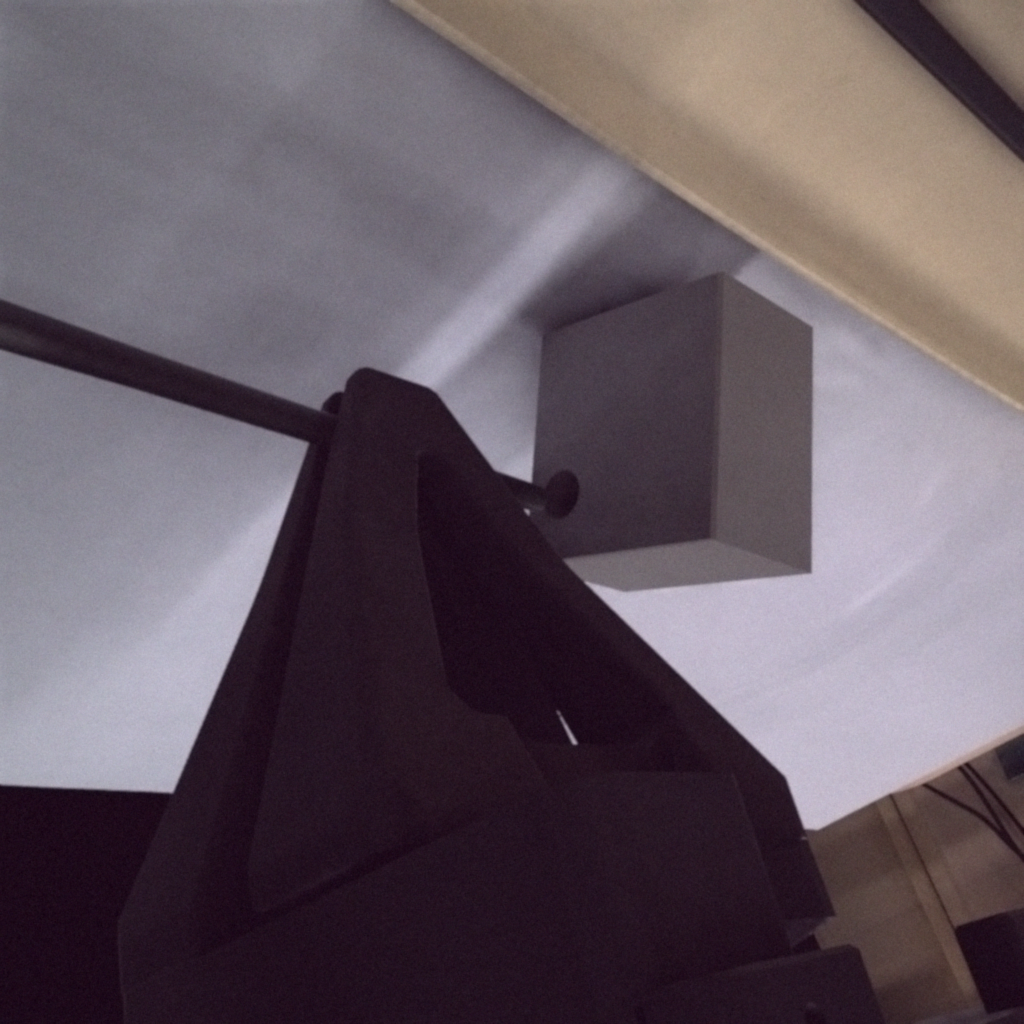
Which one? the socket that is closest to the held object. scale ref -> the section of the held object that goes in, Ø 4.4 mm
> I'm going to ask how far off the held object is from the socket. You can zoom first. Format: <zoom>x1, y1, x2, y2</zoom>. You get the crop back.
<zoom>500, 410, 640, 550</zoom>
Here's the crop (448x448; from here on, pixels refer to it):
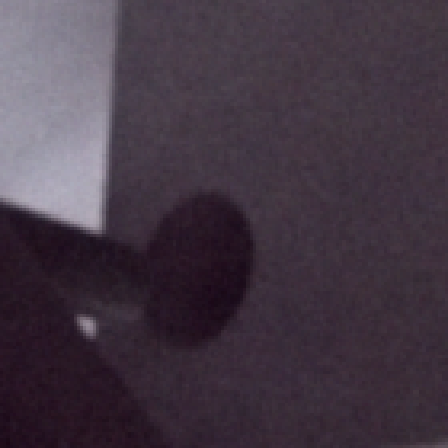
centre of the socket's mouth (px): (195, 271)
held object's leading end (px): (129, 288)
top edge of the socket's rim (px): (220, 193)
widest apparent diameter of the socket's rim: 162 px
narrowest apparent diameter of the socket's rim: 110 px
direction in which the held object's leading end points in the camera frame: [0.72, 0.22, 0.66]
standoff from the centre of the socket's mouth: 5.4 mm
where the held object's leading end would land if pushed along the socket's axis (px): (203, 312)

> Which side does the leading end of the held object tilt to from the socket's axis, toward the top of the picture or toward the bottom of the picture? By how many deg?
0°

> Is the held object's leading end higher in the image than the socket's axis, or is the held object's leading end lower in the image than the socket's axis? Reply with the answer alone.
lower

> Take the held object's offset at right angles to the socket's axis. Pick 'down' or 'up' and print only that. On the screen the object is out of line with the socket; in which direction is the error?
down

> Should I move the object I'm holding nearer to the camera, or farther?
I should move it farther.

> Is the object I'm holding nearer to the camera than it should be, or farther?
It's nearer than it should be.
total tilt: 1°
